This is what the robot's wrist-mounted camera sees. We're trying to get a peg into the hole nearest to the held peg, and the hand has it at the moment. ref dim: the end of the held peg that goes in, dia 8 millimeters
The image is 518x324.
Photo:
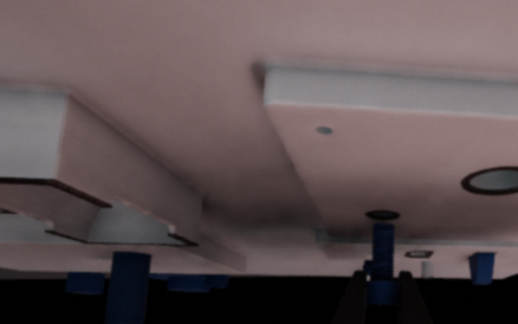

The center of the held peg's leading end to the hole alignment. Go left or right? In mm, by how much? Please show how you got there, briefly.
Leading end at [383, 225], hole at [382, 215]
Gap along the axis ≈ 4.7 mm
Pushed straight in, it lands at [384, 213]
Its miss has a component of 1.1 px right
Scale that way ≈ 2.75 px/mm
Offset = 1.1 / 2.75 = 0.4 mm
Answer: 0.4 mm left
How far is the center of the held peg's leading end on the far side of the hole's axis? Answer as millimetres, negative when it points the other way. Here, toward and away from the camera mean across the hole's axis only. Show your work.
Leading end at [383, 225], hole at [382, 215]
Gap along the axis ≈ 4.7 mm
Pushed straight in, it lands at [384, 213]
Its miss has a component of 2.4 px closer to the camera
Scale that way ≈ 0.77 px/mm
Offset = 2.4 / 0.77 = 3.1 mm
Answer: -3.1
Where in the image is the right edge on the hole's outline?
[394, 215]
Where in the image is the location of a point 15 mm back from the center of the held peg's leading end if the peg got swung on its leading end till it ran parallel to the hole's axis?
[383, 266]
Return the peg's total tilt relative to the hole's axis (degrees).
2
